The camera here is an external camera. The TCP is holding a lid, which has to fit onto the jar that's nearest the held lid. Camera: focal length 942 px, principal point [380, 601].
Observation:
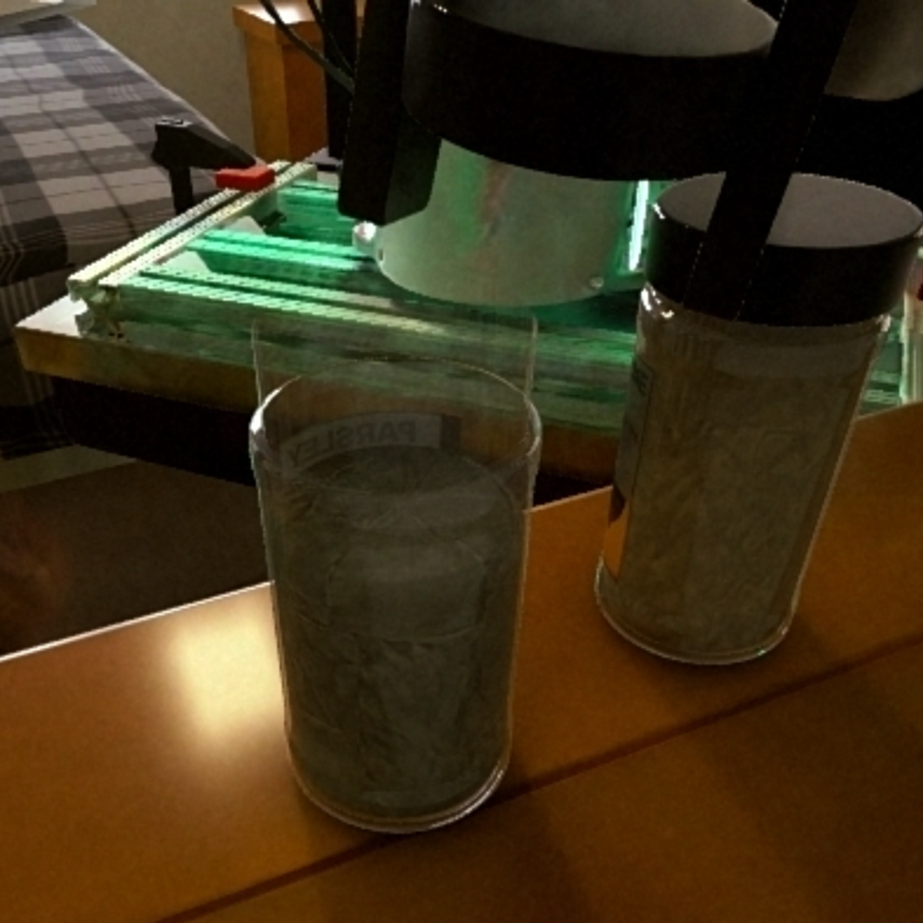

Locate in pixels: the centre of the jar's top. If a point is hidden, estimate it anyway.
[394, 414]
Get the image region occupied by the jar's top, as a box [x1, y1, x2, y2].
[249, 352, 541, 493]
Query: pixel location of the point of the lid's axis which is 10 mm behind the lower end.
[591, 25]
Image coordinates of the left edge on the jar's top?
[250, 410]
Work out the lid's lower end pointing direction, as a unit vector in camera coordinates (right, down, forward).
[-0.08, 0.70, 0.71]
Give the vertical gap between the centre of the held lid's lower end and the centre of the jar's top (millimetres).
39
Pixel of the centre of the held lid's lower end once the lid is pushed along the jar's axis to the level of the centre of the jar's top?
[545, 388]
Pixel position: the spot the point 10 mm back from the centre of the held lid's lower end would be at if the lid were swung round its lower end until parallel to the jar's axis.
[581, 23]
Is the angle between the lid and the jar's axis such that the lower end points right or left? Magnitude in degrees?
6° left
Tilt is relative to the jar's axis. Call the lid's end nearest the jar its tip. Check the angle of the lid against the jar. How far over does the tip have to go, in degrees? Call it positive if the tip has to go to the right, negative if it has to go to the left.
+6°
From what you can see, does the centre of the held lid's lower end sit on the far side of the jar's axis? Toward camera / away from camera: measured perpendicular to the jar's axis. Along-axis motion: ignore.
Yes
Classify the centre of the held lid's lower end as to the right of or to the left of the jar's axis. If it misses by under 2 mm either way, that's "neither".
Right
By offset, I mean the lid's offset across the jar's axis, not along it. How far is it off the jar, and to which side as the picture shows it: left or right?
23 mm to the right
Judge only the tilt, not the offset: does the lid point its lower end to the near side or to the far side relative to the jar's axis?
Far side
